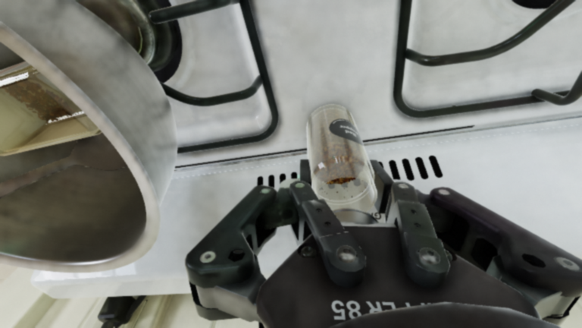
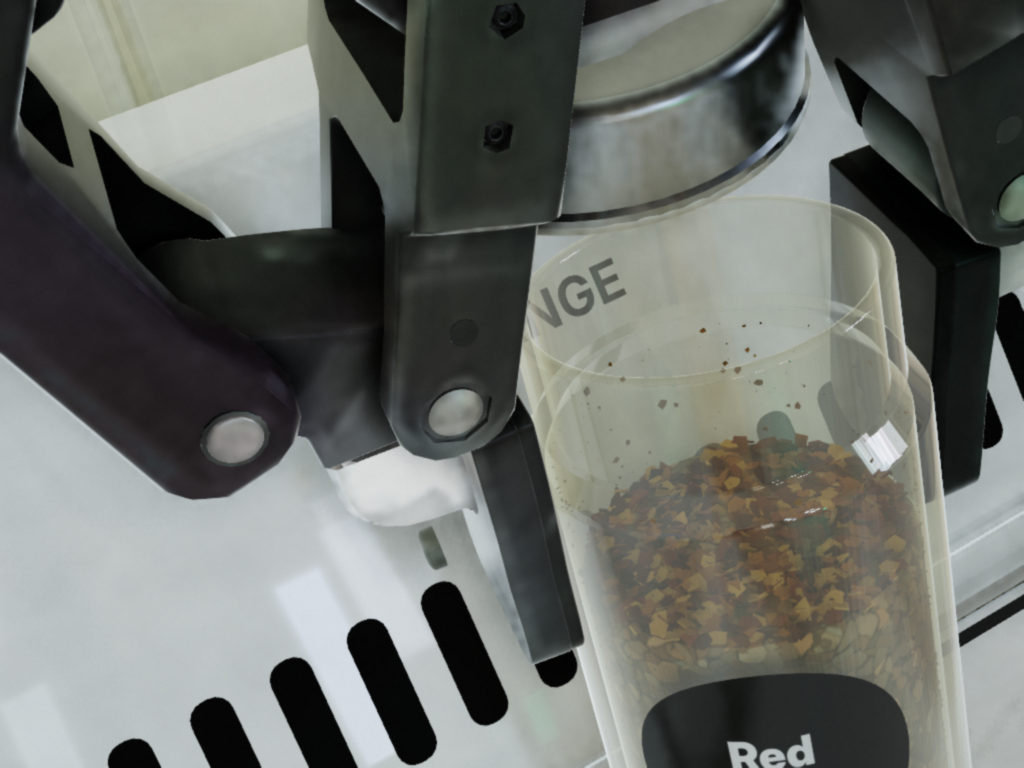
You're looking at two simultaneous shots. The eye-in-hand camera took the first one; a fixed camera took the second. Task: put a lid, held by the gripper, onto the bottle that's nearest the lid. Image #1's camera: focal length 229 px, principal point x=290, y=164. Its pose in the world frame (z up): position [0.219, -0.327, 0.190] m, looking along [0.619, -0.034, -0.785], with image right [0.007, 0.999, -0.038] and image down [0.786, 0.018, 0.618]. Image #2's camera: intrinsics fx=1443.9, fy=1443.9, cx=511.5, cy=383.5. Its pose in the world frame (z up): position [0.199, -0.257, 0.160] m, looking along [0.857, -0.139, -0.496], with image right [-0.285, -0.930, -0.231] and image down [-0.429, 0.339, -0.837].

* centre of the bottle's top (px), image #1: x=344, y=199
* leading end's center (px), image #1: x=344, y=238
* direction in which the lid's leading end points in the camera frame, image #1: [0.03, -0.40, 0.92]
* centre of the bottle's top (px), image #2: x=696, y=280
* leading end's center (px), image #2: x=594, y=101
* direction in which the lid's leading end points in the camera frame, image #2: [0.15, 0.70, 0.70]
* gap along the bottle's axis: 13.8 mm
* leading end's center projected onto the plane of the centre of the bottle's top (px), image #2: x=619, y=216
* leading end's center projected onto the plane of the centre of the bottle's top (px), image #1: x=341, y=220
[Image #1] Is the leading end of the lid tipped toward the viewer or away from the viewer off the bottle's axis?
away
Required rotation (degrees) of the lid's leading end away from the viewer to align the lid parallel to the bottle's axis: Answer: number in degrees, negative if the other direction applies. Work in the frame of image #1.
-14
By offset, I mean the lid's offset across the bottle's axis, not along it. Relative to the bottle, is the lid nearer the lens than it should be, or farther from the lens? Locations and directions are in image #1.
Farther
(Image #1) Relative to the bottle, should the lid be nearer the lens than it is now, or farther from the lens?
Nearer
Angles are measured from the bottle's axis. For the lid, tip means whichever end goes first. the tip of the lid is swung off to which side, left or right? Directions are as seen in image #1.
left
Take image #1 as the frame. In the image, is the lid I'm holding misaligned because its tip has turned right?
No
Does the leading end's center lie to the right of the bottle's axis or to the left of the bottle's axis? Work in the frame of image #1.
left
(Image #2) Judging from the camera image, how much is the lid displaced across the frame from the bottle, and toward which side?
6.7 mm toward the left
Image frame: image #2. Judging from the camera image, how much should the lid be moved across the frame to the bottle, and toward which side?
6.7 mm toward the right
